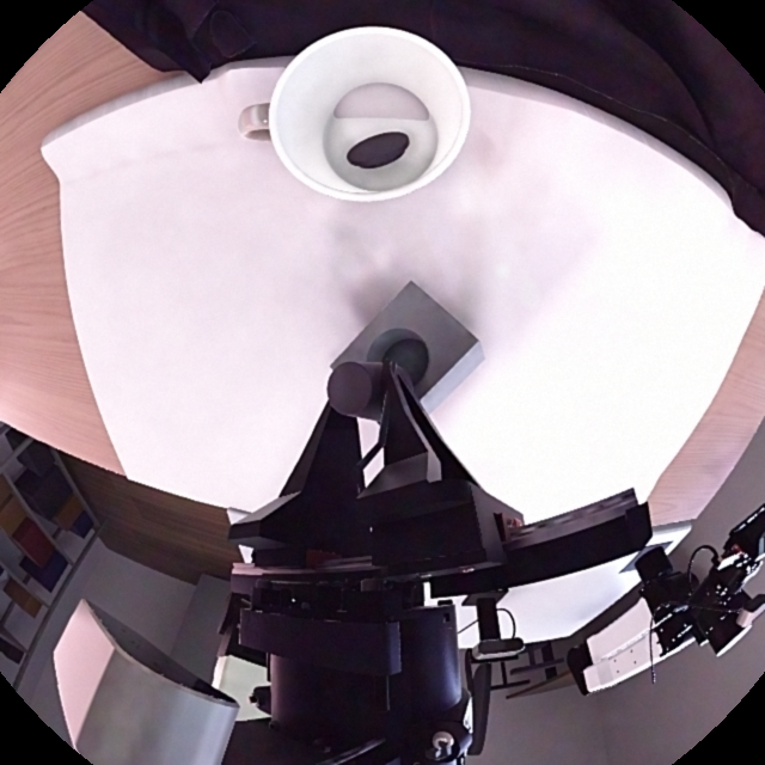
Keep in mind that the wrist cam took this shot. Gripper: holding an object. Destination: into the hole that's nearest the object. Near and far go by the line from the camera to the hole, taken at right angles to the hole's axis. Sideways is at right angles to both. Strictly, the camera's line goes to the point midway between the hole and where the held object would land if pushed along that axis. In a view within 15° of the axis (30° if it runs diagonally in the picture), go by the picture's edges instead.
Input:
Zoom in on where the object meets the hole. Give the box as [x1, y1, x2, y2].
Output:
[270, 240, 510, 480]
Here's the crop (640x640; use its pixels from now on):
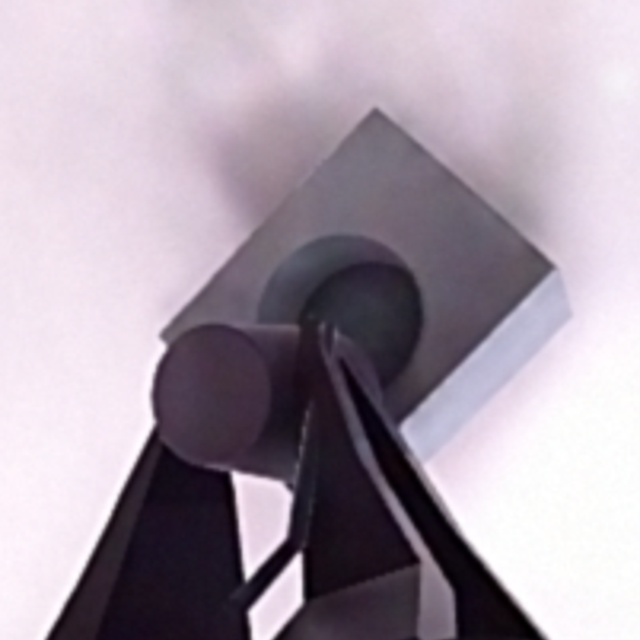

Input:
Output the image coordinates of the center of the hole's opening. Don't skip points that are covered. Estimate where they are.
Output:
x=336, y=318

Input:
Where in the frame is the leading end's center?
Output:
x=307, y=405

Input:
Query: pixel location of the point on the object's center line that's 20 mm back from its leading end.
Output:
x=254, y=399

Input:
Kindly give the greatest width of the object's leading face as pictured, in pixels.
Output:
159

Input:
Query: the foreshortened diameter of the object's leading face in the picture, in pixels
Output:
143

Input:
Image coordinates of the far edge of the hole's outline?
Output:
x=265, y=286

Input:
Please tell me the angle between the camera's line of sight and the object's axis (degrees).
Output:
26

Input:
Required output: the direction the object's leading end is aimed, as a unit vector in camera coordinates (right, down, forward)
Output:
[0.44, 0.08, 0.90]

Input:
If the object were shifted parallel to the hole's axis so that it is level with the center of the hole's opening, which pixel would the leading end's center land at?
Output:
x=317, y=409

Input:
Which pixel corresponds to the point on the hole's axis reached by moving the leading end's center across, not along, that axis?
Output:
x=327, y=312

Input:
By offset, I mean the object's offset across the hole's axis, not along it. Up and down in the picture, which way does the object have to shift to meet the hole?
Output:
Up

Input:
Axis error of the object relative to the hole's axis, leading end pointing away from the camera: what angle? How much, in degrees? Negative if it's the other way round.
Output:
-3

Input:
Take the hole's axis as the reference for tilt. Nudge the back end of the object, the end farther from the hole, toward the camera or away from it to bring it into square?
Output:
Toward the camera

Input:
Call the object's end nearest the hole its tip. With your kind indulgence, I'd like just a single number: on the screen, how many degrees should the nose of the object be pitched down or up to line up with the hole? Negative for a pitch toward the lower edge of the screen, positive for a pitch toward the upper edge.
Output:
-5°

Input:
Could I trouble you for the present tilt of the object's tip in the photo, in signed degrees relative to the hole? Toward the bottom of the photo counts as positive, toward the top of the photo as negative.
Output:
-5°

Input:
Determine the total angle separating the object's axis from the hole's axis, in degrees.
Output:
6
